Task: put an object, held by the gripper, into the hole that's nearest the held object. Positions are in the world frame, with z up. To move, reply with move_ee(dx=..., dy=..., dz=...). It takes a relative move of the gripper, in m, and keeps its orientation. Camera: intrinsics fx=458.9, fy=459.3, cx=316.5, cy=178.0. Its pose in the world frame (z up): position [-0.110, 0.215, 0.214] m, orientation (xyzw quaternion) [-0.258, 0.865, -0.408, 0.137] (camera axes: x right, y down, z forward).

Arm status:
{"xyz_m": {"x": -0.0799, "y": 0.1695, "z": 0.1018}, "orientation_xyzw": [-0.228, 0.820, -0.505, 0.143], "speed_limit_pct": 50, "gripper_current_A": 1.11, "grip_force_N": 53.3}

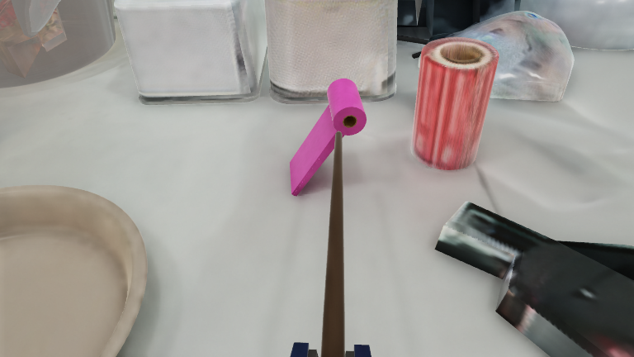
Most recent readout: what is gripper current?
1.11 A
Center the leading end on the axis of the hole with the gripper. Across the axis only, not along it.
move_ee(dx=-0.0065, dy=-0.0052, dz=0.0015)
